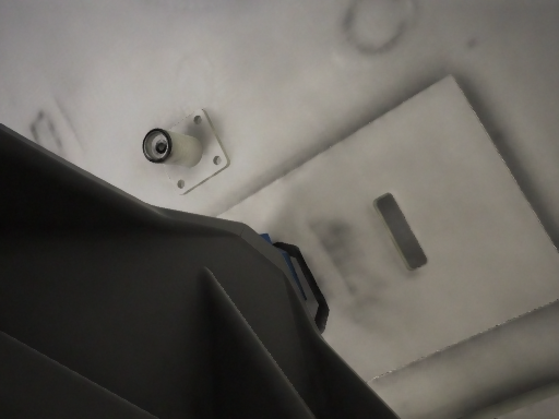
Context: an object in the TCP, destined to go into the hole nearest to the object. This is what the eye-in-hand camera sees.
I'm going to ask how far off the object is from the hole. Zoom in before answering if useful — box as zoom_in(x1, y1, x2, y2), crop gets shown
zoom_in(190, 200, 360, 370)
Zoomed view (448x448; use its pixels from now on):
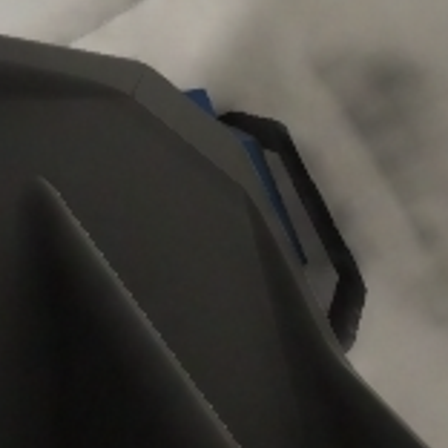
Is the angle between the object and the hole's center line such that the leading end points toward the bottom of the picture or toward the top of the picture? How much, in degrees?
2° up
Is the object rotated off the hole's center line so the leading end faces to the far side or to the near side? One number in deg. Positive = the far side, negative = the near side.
1
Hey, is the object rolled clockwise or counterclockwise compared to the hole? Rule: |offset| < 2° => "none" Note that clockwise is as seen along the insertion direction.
Clockwise
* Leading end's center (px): [237, 219]
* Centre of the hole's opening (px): [261, 239]
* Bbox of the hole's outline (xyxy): [171, 138, 336, 352]
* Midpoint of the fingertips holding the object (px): [106, 168]
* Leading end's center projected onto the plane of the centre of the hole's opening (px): [255, 214]
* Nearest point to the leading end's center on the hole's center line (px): [243, 245]
